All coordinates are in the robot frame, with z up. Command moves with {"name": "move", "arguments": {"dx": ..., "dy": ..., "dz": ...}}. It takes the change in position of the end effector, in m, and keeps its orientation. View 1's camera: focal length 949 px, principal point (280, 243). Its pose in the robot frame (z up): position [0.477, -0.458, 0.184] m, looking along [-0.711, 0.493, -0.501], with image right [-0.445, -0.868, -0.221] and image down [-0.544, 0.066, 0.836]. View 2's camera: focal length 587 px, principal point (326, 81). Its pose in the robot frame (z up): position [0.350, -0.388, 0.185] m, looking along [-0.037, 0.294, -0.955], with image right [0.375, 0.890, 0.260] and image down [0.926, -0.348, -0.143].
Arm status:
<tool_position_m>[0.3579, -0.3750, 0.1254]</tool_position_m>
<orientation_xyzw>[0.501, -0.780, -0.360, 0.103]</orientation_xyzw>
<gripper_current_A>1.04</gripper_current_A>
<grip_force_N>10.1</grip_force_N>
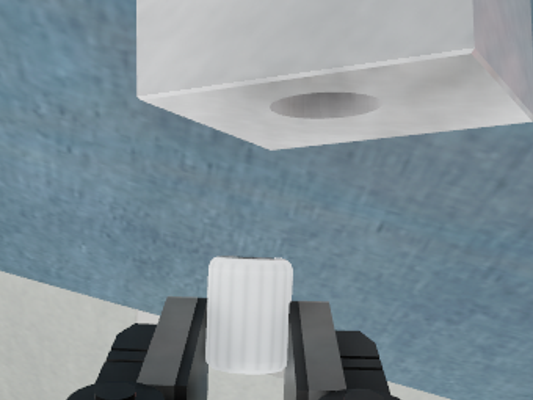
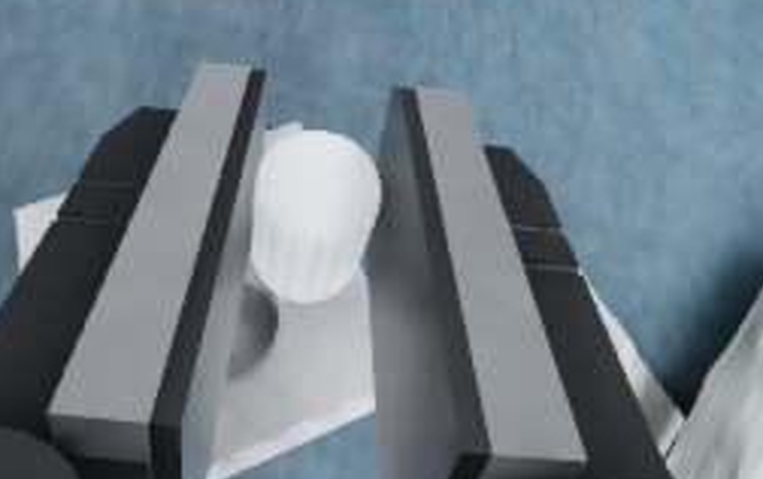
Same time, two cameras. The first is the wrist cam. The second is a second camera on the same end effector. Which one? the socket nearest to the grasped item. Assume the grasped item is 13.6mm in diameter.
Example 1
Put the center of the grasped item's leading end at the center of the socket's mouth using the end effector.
{"name": "move", "arguments": {"dx": 0.0085, "dy": -0.0125, "dz": -0.0231}}
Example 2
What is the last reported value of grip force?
10.1 N
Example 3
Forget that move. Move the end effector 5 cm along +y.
{"name": "move", "arguments": {"dx": 0.0000, "dy": 0.0500, "dz": 0.0000}}
